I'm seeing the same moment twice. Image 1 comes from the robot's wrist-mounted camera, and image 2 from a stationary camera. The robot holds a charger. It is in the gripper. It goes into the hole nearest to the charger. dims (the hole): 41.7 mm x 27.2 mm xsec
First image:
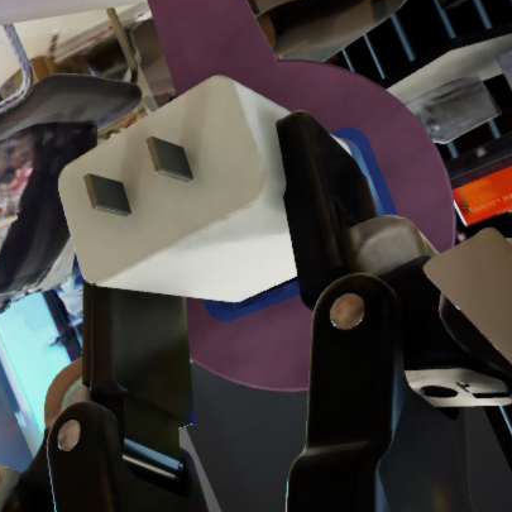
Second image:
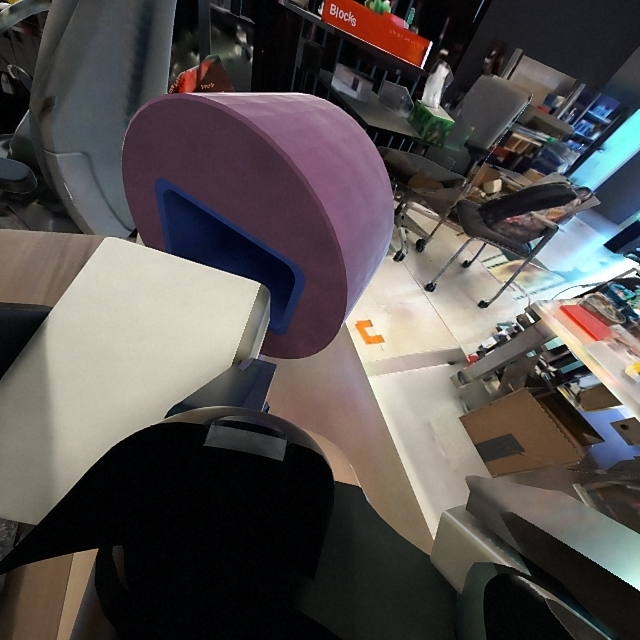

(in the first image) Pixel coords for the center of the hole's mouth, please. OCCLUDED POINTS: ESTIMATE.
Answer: (286, 225)
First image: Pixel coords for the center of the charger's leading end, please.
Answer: (285, 223)
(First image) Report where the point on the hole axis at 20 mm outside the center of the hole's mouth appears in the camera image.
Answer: (283, 225)
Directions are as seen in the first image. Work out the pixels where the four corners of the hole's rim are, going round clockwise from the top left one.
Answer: (176, 204), (352, 131), (399, 248), (222, 318)
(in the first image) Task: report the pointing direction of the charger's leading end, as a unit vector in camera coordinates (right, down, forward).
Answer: [0.50, 0.12, 0.86]
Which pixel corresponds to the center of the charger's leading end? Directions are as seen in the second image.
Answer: (200, 284)
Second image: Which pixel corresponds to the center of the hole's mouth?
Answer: (226, 267)
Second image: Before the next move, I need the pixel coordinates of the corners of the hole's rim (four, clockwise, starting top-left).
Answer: (160, 182), (299, 270), (278, 333), (173, 264)
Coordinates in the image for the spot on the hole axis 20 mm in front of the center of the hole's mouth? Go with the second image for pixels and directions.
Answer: (165, 307)
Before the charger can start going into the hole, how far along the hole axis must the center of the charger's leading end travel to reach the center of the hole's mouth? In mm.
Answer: 9 mm
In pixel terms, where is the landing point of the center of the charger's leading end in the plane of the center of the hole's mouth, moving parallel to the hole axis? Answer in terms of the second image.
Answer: (225, 267)
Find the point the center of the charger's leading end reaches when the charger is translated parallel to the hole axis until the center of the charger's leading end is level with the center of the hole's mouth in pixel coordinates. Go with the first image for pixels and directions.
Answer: (286, 223)
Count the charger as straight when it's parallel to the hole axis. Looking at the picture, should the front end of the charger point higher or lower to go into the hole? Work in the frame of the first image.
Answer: higher
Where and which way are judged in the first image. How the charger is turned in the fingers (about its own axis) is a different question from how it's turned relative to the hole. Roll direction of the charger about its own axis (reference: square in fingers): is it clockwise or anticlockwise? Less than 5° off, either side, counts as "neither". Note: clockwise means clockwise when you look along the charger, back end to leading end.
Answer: neither
